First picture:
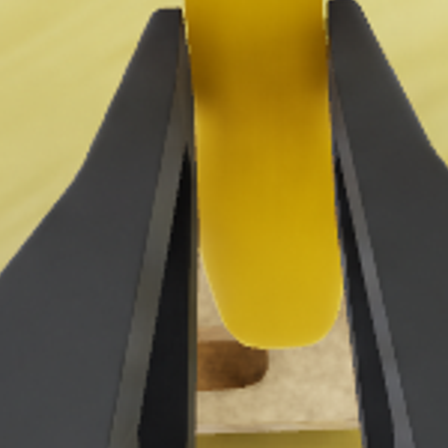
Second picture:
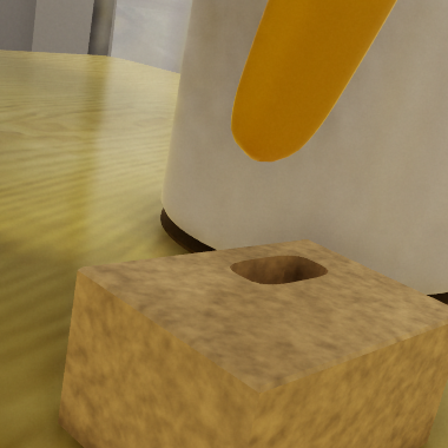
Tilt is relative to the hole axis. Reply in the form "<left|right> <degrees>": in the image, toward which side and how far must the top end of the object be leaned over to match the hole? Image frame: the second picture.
left 14
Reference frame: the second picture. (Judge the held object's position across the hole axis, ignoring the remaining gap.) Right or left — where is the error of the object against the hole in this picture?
Left
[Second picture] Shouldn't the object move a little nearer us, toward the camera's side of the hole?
No
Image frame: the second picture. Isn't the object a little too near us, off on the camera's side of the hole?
Yes
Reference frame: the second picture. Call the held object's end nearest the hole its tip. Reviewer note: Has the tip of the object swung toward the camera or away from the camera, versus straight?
The tip has swung 11° away from the camera.
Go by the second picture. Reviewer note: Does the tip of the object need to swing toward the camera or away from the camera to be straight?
The tip needs to swing 11° toward the camera.
